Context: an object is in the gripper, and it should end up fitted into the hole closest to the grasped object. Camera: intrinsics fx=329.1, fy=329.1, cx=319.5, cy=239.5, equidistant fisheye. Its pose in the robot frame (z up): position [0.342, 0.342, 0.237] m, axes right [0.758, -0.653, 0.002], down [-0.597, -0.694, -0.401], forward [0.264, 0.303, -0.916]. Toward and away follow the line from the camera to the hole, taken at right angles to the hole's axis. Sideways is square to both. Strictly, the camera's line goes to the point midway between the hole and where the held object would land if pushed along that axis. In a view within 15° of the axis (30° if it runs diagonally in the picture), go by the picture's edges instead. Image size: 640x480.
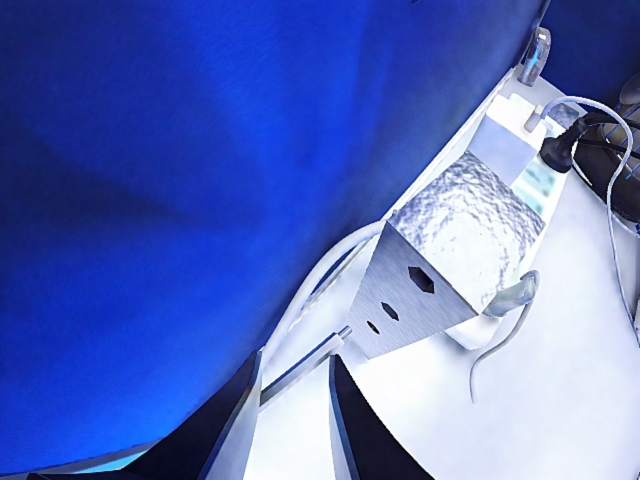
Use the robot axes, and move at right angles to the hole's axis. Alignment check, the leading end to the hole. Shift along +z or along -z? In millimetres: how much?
0.1 mm -z
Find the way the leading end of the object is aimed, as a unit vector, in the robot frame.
[1.00, 0.00, -0.02]
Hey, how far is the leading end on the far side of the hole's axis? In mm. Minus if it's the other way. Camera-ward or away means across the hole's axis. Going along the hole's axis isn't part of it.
0.1
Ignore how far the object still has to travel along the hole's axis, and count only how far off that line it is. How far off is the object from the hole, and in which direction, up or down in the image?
5.1 mm up
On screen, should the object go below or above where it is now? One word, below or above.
below
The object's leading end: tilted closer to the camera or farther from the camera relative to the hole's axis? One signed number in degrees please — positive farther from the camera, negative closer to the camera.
1
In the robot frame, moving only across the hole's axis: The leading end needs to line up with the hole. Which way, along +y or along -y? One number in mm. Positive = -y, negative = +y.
5.1
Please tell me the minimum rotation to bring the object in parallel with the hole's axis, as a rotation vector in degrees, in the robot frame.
[0, -1, 0]
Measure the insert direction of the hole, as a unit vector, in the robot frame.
[1.00, 0.00, 0.00]
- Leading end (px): (350, 328)
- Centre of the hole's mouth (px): (390, 311)
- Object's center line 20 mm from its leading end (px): (305, 365)
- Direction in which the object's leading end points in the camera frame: [0.76, -0.59, 0.29]
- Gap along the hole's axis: 14.6 mm
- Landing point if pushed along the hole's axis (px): (380, 301)
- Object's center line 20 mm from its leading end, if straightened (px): (305, 365)
